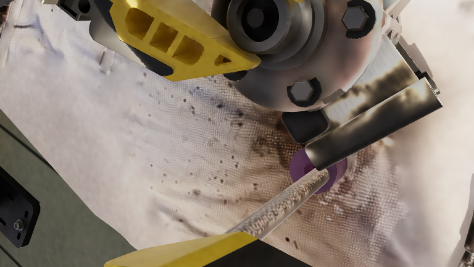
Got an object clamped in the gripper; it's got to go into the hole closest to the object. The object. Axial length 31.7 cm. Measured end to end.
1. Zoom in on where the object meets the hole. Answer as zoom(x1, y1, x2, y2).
zoom(260, 130, 360, 230)
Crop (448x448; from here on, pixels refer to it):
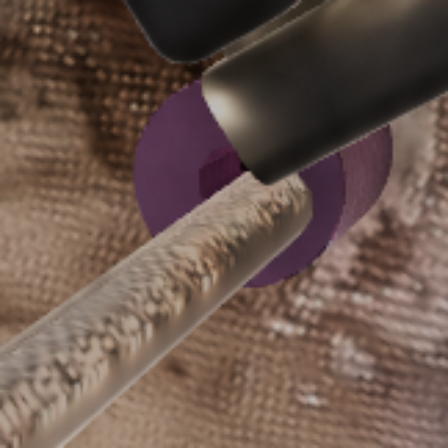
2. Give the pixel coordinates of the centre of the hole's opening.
(235, 181)
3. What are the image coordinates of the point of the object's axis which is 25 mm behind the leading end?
(225, 241)
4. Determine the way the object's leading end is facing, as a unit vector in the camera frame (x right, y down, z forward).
[0.47, -0.13, 0.87]
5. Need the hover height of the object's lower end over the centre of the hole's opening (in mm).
25.4 mm
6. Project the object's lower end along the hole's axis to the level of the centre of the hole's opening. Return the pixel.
(314, 173)
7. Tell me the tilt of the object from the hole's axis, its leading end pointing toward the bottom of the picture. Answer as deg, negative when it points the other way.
-2.9
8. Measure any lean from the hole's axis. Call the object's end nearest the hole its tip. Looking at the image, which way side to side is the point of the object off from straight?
Right
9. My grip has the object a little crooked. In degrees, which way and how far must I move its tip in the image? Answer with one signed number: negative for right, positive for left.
1.9°
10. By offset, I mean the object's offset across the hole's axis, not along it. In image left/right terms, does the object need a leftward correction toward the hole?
Yes
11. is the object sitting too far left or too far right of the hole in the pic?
too far right
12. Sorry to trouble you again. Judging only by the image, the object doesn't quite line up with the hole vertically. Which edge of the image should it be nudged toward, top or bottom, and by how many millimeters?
Bottom, 2.5 mm
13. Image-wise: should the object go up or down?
Down
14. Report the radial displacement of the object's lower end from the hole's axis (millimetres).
13.3 mm
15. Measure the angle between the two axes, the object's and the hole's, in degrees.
3.4 deg
